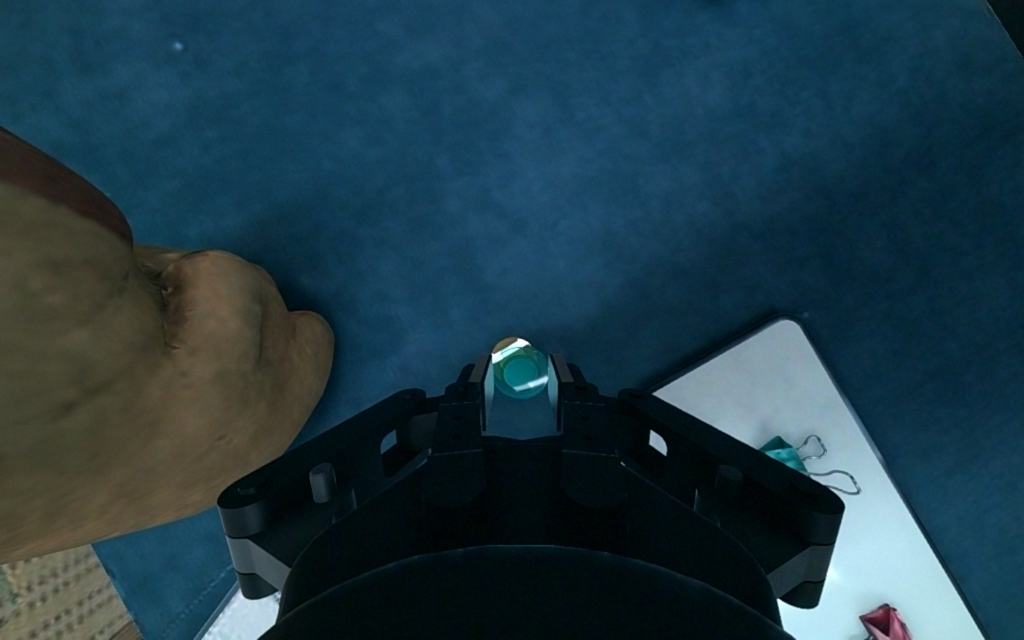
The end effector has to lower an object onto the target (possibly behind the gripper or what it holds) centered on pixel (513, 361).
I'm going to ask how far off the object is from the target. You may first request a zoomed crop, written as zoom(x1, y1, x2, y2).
zoom(460, 310, 590, 440)
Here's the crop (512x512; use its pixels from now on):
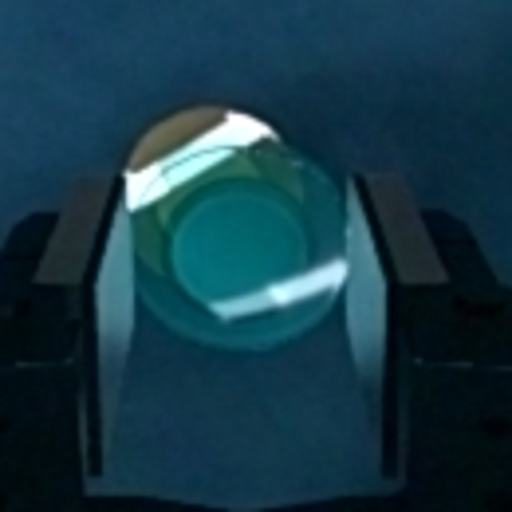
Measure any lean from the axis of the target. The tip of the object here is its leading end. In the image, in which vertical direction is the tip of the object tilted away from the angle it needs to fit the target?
Up
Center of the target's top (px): x=211, y=200
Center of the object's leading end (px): x=238, y=234
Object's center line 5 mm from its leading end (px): x=239, y=251
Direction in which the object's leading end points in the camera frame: [0.02, -0.32, 0.95]
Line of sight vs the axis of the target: 8°
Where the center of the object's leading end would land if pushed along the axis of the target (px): x=238, y=199
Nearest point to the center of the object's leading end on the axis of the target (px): x=206, y=235
